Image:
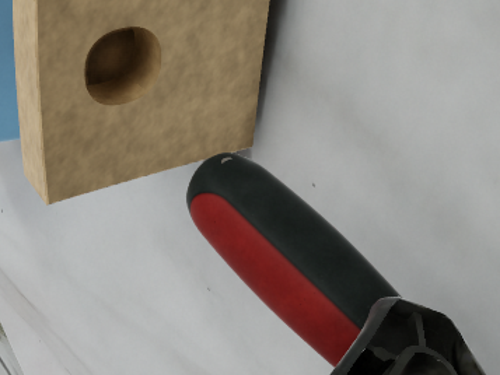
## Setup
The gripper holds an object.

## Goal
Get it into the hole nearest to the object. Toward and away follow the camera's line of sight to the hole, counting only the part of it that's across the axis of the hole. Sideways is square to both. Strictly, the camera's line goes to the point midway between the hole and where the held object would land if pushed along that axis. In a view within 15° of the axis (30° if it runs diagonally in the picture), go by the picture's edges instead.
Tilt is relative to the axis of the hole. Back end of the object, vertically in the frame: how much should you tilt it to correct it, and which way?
6°, up
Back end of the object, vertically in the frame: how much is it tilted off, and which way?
6°, down
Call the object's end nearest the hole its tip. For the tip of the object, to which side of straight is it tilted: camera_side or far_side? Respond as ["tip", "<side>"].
["tip", "camera_side"]
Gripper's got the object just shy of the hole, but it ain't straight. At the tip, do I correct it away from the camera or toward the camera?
Away
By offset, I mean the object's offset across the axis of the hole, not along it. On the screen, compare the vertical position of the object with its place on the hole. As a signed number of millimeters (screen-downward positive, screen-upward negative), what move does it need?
-7 mm
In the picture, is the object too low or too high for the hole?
It's too low in the picture.
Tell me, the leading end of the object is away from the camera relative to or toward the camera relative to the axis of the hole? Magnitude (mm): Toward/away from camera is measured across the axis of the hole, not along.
away, 11 mm
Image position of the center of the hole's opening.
(123, 66)
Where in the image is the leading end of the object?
(205, 172)
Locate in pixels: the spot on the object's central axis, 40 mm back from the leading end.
(337, 307)
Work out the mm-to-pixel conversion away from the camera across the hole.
3.5
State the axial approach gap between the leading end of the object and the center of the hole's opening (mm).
34 mm
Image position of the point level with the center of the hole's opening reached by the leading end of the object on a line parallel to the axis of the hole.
(133, 112)
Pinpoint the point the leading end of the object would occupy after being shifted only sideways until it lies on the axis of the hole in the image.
(197, 120)
